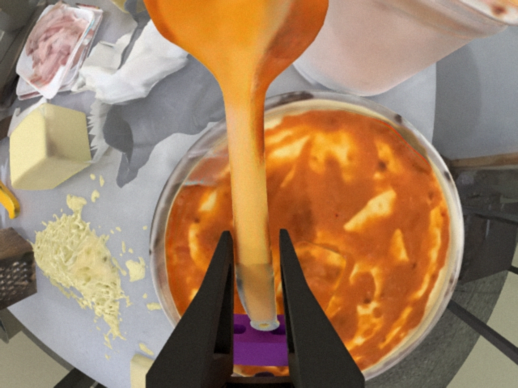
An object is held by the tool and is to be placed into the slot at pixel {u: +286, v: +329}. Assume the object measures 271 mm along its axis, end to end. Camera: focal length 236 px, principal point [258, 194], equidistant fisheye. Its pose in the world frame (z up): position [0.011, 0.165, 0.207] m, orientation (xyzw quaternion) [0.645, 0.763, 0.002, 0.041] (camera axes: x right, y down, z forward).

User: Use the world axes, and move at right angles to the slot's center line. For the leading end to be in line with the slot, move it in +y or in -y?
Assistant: +y

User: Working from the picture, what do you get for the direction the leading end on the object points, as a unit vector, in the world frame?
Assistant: [0.85, 0.20, -0.50]

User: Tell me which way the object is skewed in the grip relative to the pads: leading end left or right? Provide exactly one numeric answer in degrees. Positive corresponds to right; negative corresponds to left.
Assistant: 2

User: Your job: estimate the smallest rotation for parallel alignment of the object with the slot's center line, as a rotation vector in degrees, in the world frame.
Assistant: [2, -9, 0]

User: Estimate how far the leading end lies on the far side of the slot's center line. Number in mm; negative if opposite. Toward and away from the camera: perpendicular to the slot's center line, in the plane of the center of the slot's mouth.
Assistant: 0.2

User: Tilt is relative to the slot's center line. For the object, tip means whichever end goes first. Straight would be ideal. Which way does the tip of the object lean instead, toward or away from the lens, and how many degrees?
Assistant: Away from the lens, 9°

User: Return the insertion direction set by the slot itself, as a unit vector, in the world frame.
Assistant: [0.91, 0.21, -0.36]
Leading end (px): [265, 329]
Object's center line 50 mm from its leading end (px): [260, 297]
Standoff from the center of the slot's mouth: 2.8 mm
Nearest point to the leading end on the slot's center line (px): [286, 328]
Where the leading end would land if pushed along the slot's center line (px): [266, 331]
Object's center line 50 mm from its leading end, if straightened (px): [261, 288]
